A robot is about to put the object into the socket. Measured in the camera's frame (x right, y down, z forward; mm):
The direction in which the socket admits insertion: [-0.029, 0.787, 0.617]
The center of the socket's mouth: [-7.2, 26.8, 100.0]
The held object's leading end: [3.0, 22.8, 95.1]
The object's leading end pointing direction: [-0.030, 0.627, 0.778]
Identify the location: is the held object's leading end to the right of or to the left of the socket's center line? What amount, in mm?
10 mm right

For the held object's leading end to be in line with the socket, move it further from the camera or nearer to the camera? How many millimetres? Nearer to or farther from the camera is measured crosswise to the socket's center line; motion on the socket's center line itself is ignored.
1 mm further

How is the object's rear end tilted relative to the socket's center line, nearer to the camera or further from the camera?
Nearer
